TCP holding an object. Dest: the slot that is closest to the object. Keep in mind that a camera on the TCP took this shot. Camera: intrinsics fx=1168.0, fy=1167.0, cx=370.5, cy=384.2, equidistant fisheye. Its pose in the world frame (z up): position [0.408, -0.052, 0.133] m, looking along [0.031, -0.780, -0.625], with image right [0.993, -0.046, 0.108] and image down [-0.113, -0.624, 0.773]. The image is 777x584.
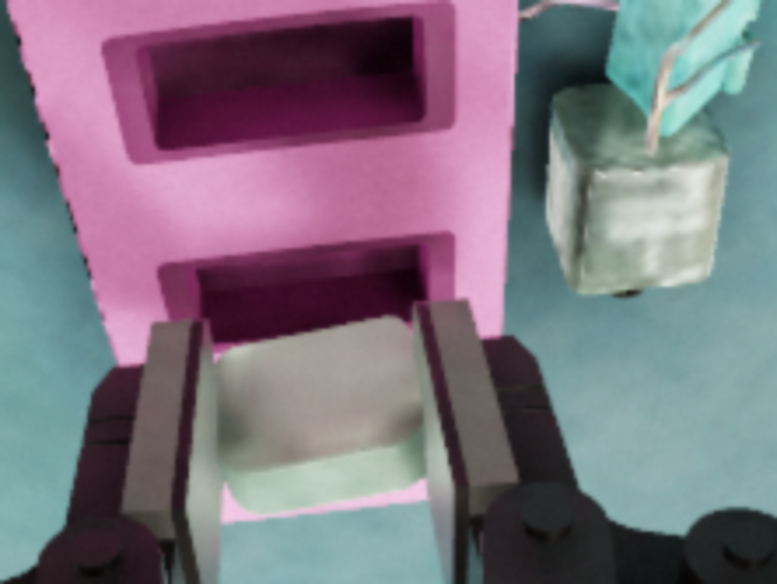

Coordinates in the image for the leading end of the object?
[316, 355]

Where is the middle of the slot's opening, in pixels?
[310, 296]

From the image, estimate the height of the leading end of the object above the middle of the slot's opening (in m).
0.008

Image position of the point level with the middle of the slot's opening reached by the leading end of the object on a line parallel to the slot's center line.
[311, 310]

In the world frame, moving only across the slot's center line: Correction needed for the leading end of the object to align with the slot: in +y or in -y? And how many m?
0.003 m +y

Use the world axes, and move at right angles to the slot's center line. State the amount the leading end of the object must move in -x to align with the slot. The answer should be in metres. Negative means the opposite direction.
0.000

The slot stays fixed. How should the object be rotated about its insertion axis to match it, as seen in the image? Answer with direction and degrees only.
clockwise 8 degrees

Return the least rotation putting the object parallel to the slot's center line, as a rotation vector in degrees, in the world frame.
[3, 1, 0]

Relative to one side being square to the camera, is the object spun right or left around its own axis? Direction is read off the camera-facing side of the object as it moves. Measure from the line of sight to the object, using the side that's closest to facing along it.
Left

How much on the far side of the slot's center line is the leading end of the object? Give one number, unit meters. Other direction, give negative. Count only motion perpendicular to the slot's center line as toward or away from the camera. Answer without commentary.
0.003

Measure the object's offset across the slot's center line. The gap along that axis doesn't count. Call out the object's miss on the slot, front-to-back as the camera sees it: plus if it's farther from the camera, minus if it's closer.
+3 mm

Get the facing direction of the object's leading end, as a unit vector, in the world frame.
[0.01, -0.04, -1.00]

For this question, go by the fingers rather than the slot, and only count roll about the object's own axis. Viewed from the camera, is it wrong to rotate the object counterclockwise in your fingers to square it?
Yes

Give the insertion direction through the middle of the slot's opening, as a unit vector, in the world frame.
[0.00, 0.00, -1.00]
